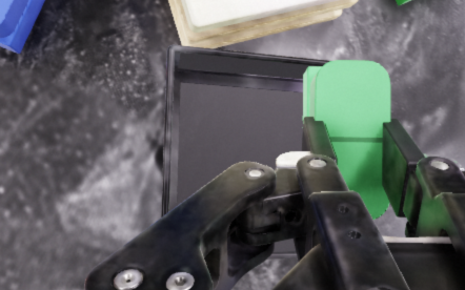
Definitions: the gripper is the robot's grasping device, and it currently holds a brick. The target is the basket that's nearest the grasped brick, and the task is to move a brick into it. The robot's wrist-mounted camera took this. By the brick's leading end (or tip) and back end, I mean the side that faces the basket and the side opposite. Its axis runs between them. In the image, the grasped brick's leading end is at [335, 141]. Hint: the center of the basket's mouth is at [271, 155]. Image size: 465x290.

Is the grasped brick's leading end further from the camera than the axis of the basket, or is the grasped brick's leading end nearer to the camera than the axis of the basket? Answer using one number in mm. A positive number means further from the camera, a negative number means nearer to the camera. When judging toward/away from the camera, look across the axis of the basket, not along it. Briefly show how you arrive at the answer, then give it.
Leading end at [335, 141], basket at [271, 155]
Gap along the axis ≈ 36.9 mm
Pushed straight in, it lands at [308, 143]
Its miss has a component of 36.9 px further from the camera
Scale that way ≈ 1.78 px/mm
Offset = 36.9 / 1.78 = 20.7 mm
=> 20.7
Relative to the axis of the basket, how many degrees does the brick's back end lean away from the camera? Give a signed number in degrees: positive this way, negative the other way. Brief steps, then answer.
If it were straight, the brick would be seen about 24° from end-on
It's seen about 10° from end-on
Its back end leans 24 - 10 = 14° nearer to the camera, so its leading end points further from the camera
=> -14
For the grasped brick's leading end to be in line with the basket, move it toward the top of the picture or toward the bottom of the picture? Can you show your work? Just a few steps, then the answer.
Leading end at [335, 141], basket at [271, 155]
Gap along the axis ≈ 36.9 mm
Pushed straight in, it lands at [308, 143]
Its miss has a component of 10.8 px toward the top of the picture
Scale that way ≈ 1.87 px/mm
Offset = 10.8 / 1.87 = 5.8 mm
=> down
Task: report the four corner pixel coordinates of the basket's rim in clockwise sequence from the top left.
[174, 50], [363, 67], [360, 252], [165, 258]
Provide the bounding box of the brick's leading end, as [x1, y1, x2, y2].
[301, 73, 369, 210]
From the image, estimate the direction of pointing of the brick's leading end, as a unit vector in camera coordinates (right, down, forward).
[-0.02, 0.05, 1.00]
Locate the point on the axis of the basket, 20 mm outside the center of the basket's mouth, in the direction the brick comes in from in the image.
[282, 156]
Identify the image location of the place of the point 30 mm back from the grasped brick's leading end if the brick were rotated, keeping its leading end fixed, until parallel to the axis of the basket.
[367, 139]
